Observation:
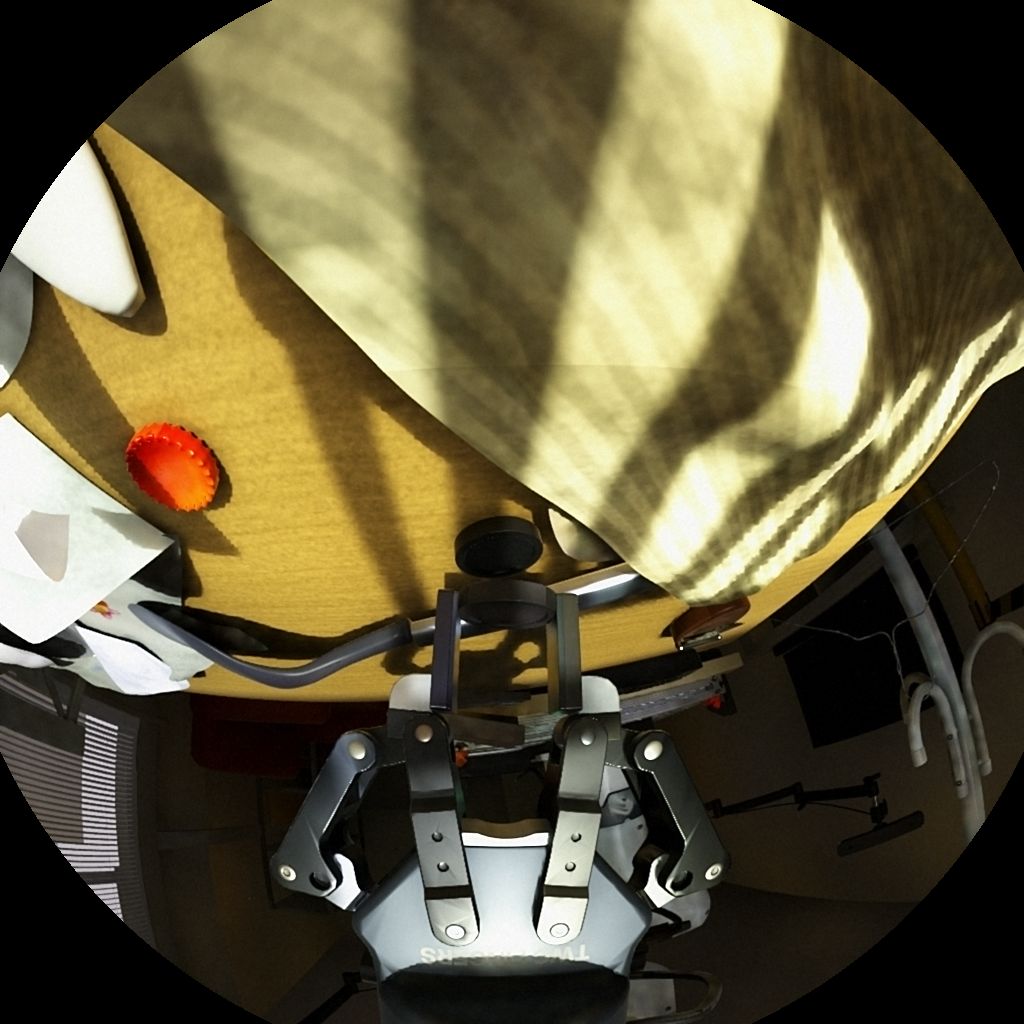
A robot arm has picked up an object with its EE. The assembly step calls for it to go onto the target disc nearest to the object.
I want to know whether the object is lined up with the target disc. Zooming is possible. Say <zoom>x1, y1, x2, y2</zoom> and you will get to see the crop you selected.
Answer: <zoom>400, 460, 610, 670</zoom>
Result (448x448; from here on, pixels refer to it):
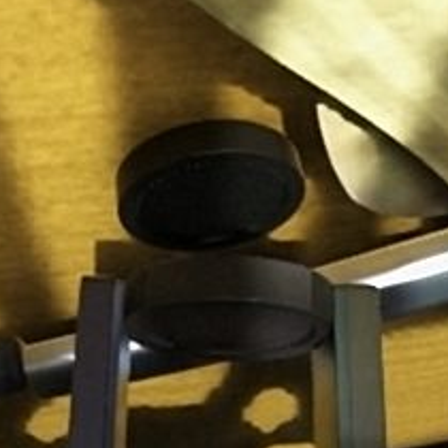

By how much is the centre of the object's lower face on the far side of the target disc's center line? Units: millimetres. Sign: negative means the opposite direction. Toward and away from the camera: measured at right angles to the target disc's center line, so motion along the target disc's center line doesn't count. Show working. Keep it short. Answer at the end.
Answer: Leading end at (229, 293), target disc at (212, 207)
Gap along the axis ≈ 19.0 mm
Pushed straight on, it lands at (211, 188)
Its miss has a component of 18.5 px to the near side
Scale that way ≈ 3.15 px/mm
Offset = 18.5 / 3.15 = 5.9 mm
Answer: -5.9

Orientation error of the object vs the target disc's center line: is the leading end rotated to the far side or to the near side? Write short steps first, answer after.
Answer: If it were straight, the object would be seen about 65° from end-on
It's seen about 71° from end-on
Its back end leans 71 - 65 = 6° to the far side, so its leading end points to the near side
Answer: near side

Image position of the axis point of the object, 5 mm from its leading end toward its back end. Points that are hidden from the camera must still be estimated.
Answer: (228, 325)

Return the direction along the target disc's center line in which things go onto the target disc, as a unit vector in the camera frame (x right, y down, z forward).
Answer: [-0.16, -0.78, 0.60]

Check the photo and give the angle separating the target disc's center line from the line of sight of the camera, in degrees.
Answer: 59 degrees

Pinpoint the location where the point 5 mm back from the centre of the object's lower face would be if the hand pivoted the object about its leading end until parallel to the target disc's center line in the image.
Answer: (234, 323)
